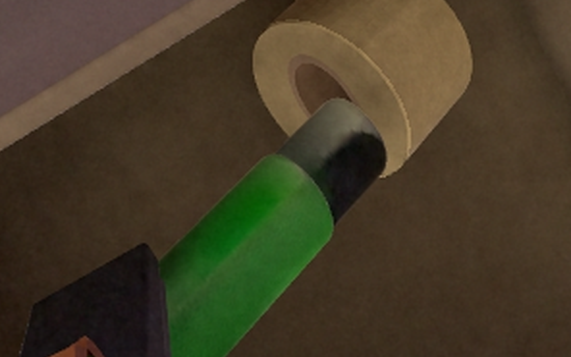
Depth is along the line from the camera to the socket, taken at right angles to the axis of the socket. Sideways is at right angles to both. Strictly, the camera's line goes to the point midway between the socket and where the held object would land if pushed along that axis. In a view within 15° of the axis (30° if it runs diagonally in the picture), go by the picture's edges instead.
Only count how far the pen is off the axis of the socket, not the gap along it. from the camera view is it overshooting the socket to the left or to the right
to the right
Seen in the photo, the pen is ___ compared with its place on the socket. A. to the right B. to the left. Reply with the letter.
A
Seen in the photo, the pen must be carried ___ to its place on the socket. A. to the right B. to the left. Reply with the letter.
B
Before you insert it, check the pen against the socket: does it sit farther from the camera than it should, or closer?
Closer
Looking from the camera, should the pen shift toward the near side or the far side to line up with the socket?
Far side
